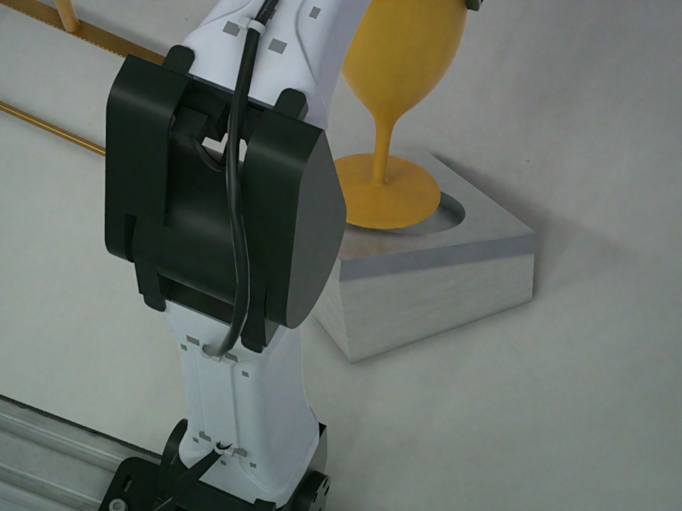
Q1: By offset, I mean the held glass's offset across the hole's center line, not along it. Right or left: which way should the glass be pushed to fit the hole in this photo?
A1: It should be pushed to the right.
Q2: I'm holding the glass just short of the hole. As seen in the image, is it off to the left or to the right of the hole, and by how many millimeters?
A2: To the left, 15.2 mm
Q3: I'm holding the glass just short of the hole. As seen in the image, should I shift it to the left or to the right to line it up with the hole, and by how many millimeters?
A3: To the right, 15.2 mm
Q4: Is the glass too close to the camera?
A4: Yes.
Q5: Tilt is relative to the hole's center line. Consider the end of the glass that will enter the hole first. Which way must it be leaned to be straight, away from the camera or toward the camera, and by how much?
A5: Toward the camera, 13°
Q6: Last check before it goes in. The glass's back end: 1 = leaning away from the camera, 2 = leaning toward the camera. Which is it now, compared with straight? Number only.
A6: 2
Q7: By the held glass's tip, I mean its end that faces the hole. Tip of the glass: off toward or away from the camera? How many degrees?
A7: Away, 13°
